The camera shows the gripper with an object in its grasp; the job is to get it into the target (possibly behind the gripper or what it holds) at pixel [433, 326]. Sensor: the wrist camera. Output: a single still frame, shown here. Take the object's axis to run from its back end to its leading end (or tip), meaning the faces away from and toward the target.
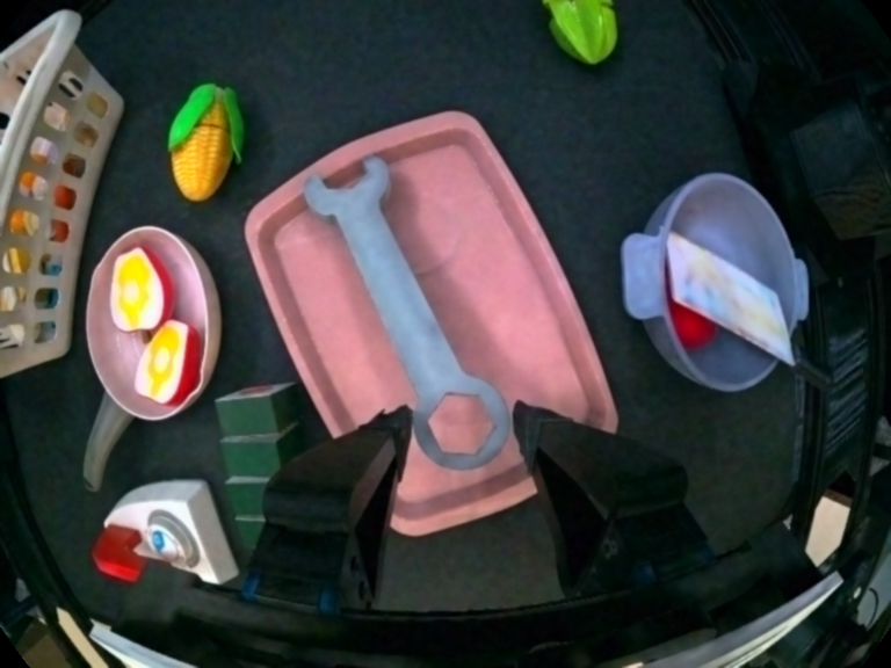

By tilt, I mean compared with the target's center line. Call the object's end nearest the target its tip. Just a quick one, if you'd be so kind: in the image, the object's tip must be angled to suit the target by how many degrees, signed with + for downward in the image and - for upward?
-19°
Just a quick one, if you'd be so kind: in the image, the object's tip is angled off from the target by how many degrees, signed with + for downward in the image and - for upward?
+19°
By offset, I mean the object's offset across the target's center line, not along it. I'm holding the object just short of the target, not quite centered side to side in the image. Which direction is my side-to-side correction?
Rightward.
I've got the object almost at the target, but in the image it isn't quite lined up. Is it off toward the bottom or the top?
top
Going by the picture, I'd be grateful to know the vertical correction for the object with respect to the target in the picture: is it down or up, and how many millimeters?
Down, 14 mm
